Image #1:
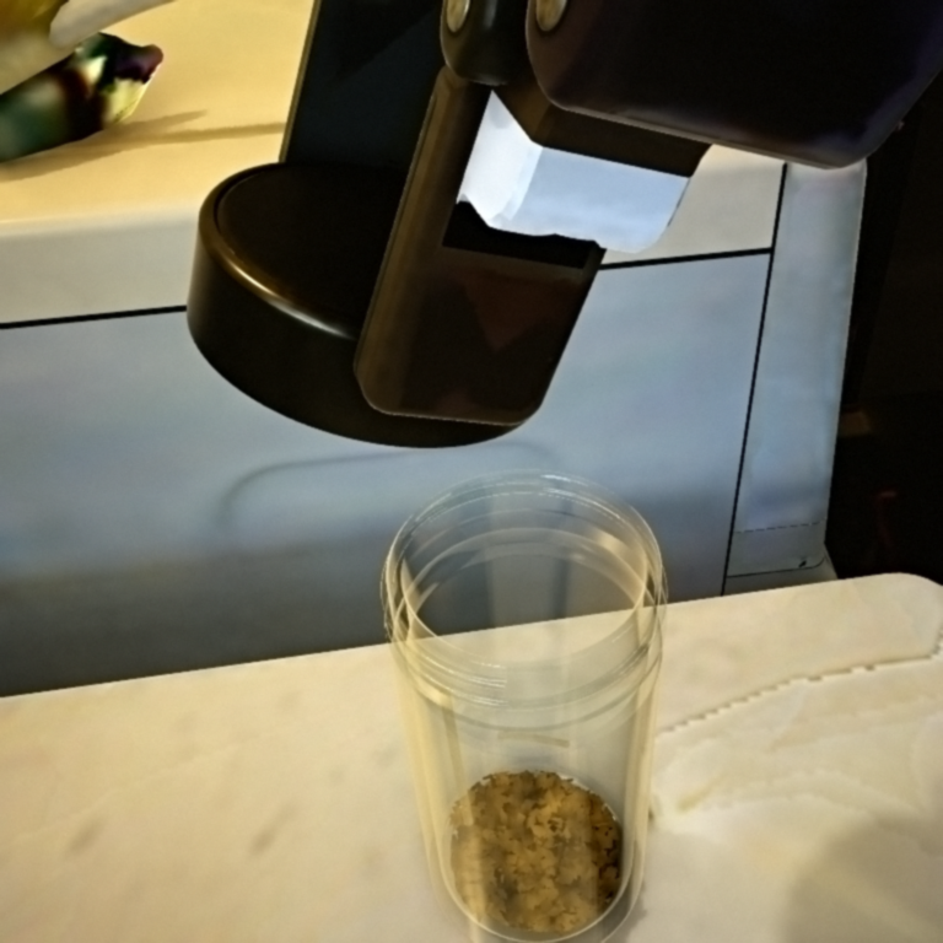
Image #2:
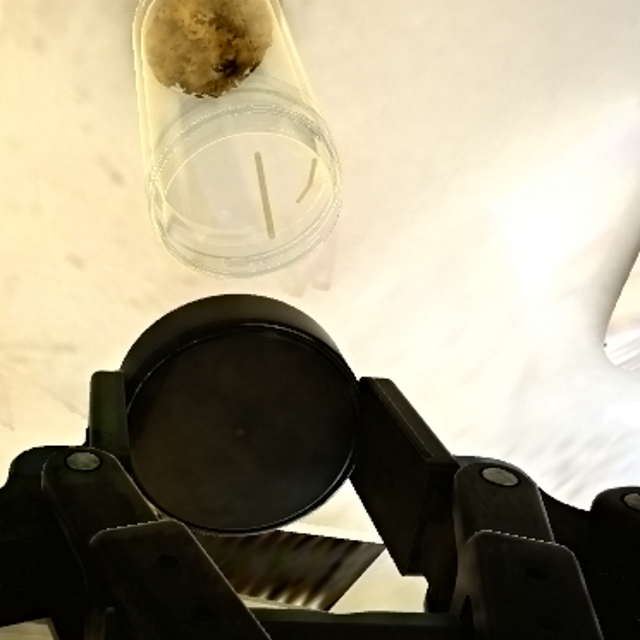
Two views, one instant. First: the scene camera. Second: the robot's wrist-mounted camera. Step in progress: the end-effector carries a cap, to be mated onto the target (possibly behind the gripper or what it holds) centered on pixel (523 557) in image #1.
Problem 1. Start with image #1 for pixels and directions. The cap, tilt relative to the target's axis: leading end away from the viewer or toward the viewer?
toward
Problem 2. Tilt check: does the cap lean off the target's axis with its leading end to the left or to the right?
left
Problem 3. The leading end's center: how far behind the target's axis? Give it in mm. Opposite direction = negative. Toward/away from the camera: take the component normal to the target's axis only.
1
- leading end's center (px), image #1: (372, 336)
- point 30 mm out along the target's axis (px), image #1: (519, 412)
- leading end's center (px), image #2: (230, 402)
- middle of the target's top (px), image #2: (247, 210)
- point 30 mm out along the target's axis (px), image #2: (264, 293)
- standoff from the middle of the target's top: 44 mm
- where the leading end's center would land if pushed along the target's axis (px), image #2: (212, 273)
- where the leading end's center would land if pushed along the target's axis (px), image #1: (402, 560)
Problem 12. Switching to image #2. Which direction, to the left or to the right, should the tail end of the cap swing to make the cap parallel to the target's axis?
left
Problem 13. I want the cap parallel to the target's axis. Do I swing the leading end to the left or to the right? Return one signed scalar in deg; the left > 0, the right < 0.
-5
